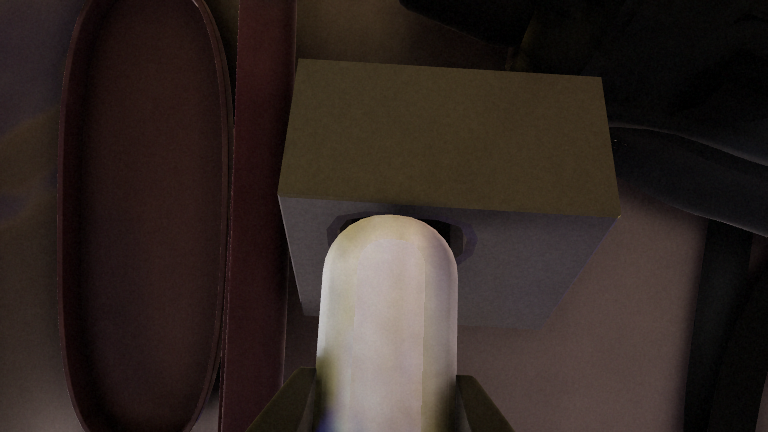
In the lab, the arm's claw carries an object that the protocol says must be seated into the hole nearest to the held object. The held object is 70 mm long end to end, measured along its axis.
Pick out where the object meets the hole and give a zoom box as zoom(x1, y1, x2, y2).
zoom(170, 12, 590, 432)
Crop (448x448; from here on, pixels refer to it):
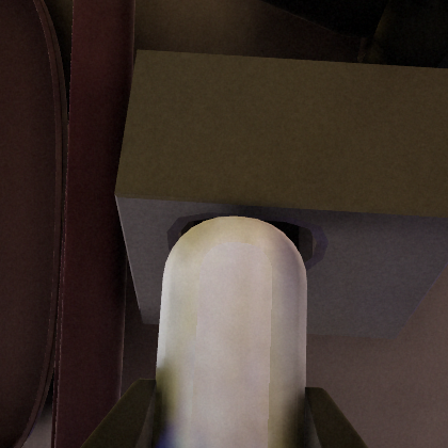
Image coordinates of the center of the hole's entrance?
(246, 245)
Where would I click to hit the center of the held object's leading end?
(237, 221)
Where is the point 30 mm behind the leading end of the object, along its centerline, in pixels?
(229, 407)
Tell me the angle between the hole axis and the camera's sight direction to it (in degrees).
62 deg
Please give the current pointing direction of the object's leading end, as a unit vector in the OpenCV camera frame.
[0.05, -0.96, 0.29]
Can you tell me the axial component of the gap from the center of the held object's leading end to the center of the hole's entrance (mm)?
3.1 mm
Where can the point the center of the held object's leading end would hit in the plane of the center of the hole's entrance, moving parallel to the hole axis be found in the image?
(238, 205)
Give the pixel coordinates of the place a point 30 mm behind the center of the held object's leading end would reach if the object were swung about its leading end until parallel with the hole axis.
(227, 400)
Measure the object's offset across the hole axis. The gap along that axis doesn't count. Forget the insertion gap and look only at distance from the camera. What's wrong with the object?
Too close to the camera.
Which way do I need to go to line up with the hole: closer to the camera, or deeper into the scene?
Deeper into the scene.
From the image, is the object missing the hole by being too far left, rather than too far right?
Yes
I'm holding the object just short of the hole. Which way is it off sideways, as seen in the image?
Left.
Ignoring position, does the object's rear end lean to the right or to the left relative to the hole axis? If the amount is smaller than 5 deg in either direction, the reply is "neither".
neither
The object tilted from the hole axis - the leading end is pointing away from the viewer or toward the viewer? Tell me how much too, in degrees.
Toward, 13 deg
